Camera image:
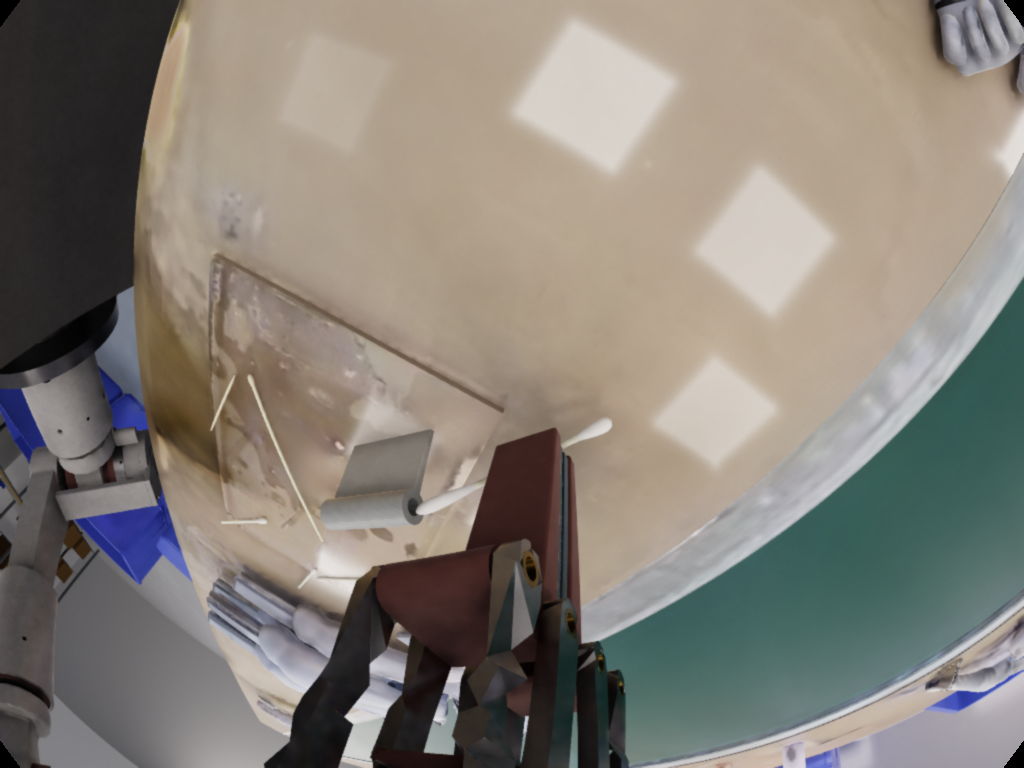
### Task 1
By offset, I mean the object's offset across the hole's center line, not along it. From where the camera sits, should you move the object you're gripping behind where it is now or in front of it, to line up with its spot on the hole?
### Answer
In front
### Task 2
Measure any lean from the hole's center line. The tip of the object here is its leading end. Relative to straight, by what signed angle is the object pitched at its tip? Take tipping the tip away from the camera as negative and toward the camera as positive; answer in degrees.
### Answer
+15°
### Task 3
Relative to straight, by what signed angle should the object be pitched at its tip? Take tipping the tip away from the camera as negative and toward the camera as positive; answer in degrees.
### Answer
-15°
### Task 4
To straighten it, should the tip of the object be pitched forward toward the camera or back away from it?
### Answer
The tip should be pitched back away from the camera.
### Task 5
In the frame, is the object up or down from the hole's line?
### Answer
It's down from the line in the frame.
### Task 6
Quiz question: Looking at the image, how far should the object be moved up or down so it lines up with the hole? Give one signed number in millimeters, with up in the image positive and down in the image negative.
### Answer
+1.8 mm
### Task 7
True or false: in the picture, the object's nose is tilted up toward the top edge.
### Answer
False
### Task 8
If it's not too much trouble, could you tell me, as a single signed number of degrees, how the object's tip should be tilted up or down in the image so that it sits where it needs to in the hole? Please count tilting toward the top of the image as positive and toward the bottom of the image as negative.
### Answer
+16°
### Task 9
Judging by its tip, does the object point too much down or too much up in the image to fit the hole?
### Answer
down
